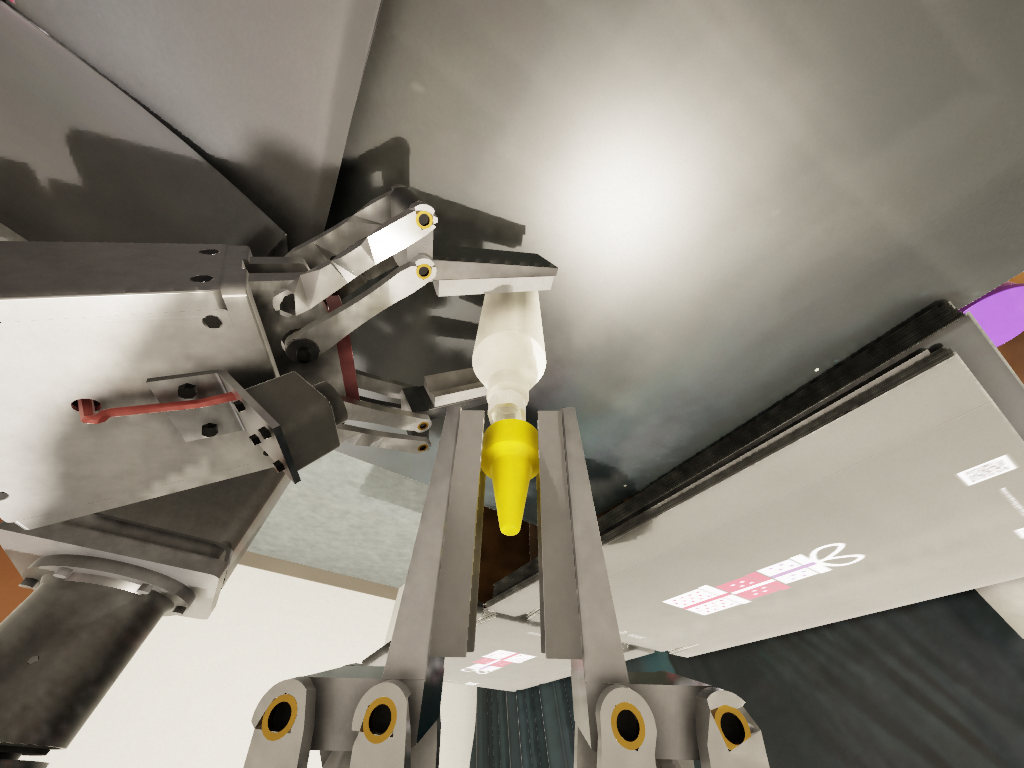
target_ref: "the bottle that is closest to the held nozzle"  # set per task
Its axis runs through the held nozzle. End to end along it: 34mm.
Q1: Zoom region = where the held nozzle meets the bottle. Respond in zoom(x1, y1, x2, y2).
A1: zoom(430, 340, 650, 560)
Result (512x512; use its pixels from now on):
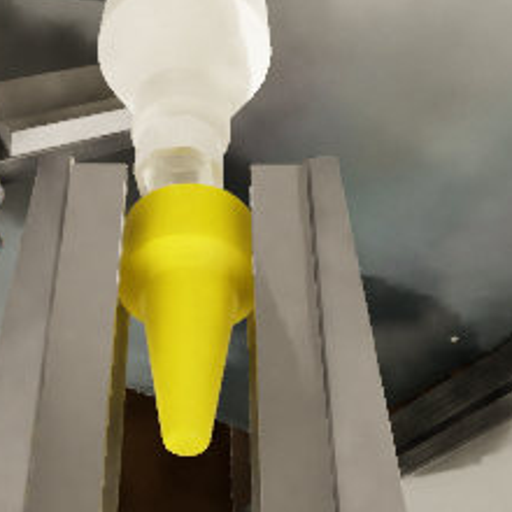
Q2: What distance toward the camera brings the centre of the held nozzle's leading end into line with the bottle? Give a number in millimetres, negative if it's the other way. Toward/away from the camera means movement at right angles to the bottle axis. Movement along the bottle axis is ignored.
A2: -5
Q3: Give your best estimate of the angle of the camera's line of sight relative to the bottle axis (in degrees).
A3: 44°
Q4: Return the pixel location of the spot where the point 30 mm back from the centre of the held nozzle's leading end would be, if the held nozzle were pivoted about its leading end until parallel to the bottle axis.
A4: (186, 424)
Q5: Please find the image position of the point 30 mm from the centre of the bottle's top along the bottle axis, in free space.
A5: (173, 331)
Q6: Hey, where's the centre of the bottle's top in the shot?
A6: (178, 179)
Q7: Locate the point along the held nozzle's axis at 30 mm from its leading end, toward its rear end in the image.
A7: (186, 413)
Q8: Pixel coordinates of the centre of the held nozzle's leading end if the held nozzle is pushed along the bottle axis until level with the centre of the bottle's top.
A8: (191, 157)
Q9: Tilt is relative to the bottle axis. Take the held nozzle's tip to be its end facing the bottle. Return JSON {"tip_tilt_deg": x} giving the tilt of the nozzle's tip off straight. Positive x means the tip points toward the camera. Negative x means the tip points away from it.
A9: {"tip_tilt_deg": -4}
